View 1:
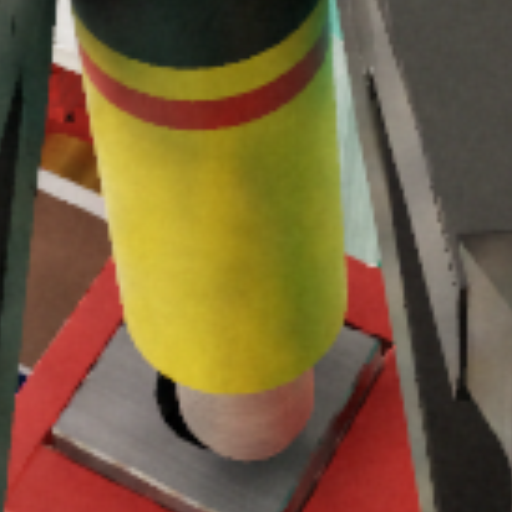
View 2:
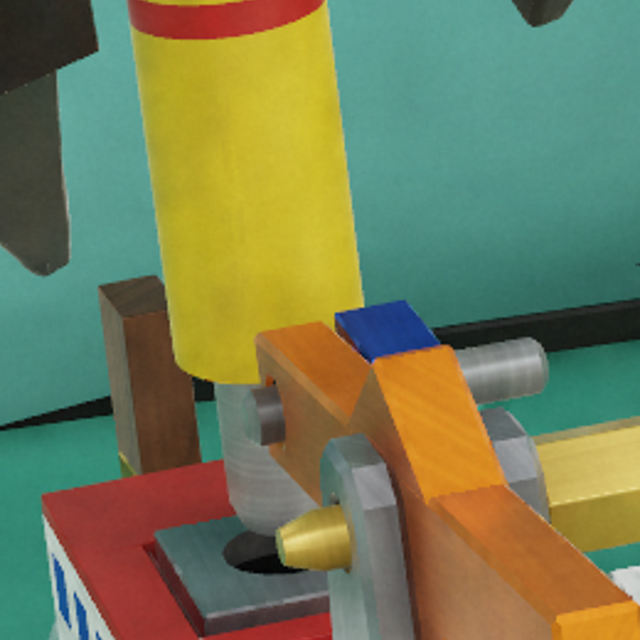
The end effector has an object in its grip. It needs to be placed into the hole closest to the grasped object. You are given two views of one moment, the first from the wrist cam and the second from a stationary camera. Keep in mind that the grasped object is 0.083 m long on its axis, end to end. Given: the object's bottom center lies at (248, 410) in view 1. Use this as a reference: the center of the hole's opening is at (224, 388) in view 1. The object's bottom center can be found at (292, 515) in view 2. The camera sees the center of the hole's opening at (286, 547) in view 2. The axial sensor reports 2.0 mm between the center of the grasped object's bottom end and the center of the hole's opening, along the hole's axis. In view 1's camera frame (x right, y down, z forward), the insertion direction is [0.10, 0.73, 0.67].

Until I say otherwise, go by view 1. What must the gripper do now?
Shift the object 2.2 mm left and 4.1 mm away from the camera. Then guide it straight in.
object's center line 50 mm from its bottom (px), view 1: (213, 114)
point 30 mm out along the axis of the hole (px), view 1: (201, 226)
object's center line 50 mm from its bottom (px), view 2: (240, 107)
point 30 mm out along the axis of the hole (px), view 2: (258, 304)
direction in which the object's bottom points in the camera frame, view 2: [0.14, 0.93, 0.34]
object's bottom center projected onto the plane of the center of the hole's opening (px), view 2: (294, 531)
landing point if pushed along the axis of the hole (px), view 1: (249, 420)
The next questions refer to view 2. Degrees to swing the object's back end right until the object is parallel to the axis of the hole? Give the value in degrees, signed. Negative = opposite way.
+1
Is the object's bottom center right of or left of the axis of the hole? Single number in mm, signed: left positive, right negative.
-1.1
